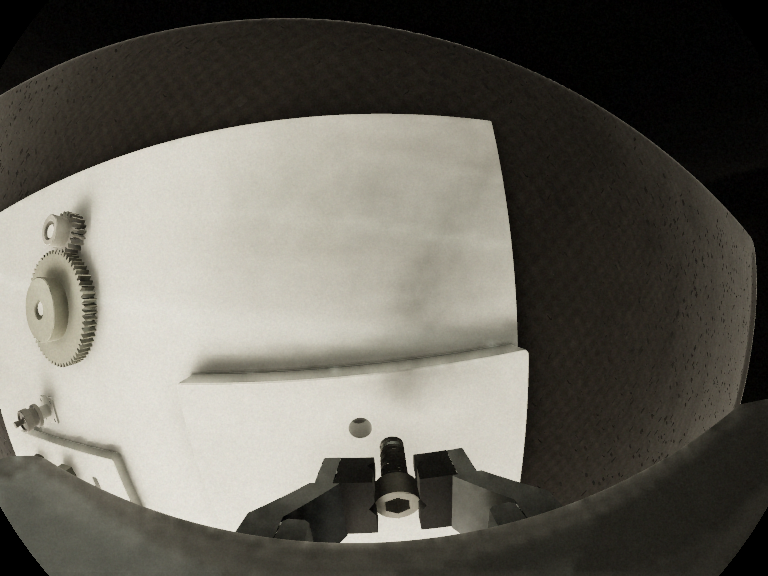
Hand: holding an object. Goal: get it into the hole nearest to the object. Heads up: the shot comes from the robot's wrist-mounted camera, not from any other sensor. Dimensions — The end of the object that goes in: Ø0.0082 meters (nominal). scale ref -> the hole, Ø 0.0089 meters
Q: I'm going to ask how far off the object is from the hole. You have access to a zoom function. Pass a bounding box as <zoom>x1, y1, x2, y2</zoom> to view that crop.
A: <zoom>320, 380, 450, 510</zoom>
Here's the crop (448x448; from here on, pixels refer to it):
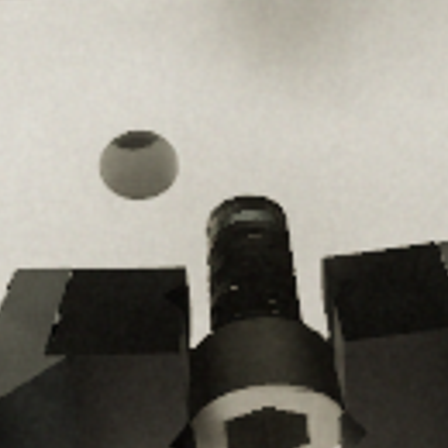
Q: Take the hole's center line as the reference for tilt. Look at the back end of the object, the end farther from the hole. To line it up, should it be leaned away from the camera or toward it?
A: Toward it
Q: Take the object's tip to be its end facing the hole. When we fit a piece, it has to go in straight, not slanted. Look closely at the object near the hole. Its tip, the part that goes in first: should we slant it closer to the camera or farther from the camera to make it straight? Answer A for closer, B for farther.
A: B
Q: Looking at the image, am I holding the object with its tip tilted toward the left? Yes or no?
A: No
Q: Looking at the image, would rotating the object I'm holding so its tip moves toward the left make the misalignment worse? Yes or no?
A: No
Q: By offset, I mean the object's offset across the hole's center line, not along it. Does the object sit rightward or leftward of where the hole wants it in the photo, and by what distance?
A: Rightward, 9.7 mm
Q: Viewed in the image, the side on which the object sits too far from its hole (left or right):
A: Right
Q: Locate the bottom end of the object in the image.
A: [246, 221]
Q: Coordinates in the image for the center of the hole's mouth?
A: [139, 166]
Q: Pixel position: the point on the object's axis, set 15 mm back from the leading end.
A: [256, 323]
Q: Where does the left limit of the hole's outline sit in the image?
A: [100, 173]
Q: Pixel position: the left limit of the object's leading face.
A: [205, 227]
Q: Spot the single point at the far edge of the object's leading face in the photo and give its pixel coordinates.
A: [252, 250]
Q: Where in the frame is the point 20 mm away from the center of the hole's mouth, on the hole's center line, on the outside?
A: [152, 253]
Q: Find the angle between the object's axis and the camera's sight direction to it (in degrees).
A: 40
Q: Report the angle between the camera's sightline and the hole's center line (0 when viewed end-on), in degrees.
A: 27
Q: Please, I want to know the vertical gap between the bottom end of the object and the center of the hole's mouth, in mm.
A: 16.2
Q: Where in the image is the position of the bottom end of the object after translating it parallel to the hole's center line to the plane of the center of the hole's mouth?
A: [224, 155]
